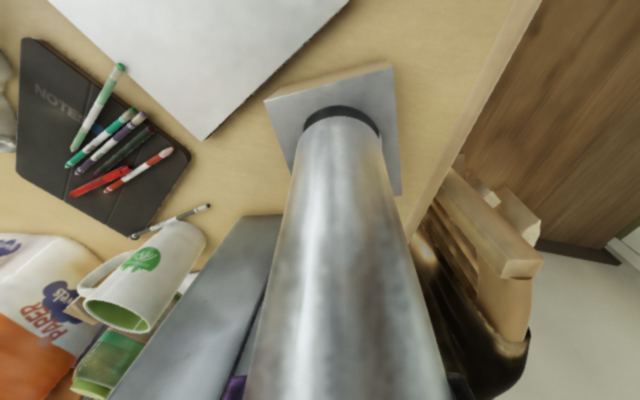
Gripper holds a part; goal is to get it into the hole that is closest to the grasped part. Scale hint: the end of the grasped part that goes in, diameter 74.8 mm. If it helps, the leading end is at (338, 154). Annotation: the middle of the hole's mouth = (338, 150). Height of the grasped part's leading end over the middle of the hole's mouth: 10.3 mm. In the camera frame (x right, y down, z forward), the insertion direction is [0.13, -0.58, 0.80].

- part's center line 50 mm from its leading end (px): (339, 193)
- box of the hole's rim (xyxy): [296, 105, 382, 185]
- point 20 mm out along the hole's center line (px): (336, 159)
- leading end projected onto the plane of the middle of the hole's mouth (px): (338, 149)
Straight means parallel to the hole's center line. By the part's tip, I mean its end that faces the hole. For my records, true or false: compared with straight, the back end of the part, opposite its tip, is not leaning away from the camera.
False
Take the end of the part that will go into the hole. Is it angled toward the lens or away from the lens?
Toward the lens
